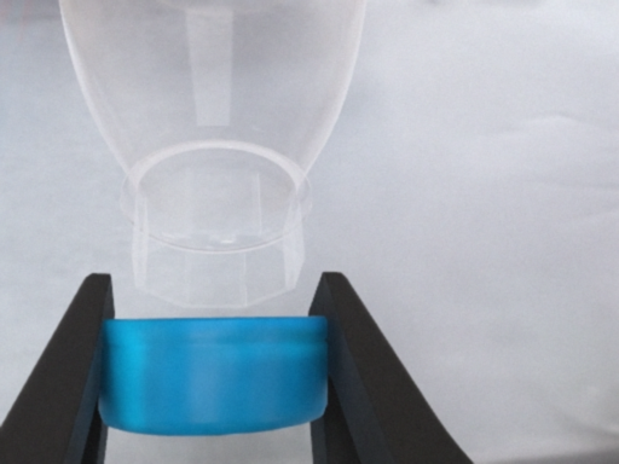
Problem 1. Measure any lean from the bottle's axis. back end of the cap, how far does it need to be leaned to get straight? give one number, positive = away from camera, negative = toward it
-24°
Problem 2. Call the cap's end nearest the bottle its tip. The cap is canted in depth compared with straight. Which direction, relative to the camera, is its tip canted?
Toward the camera
